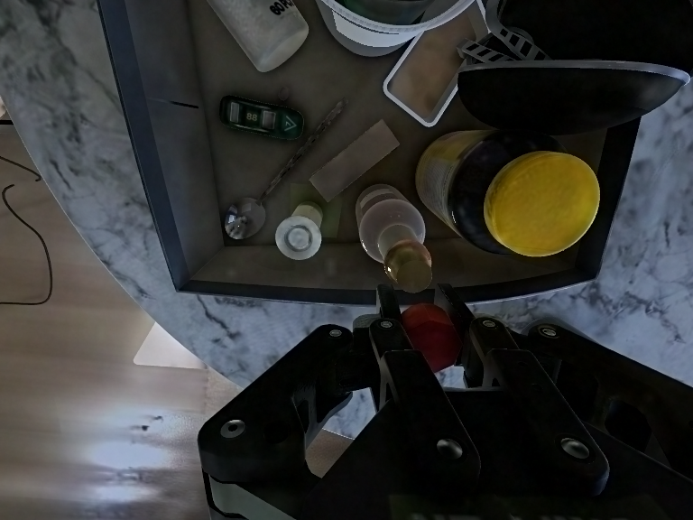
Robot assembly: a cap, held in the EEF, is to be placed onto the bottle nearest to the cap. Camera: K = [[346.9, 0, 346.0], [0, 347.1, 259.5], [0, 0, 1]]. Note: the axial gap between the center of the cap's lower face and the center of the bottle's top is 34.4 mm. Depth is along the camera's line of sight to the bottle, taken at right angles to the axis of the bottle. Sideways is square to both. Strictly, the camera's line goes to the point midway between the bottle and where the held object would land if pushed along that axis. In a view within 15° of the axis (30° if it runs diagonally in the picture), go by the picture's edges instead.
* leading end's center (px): [423, 328]
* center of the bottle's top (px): [414, 276]
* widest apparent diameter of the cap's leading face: 56 px
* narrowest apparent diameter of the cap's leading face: 48 px
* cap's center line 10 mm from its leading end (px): [428, 341]
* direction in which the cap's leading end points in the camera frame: [-0.01, -0.32, 0.95]
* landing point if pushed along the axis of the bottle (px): [408, 293]

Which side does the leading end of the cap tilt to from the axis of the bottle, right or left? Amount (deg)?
0 degrees

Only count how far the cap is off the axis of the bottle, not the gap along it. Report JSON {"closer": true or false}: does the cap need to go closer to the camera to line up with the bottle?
{"closer": true}

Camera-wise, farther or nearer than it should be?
Farther
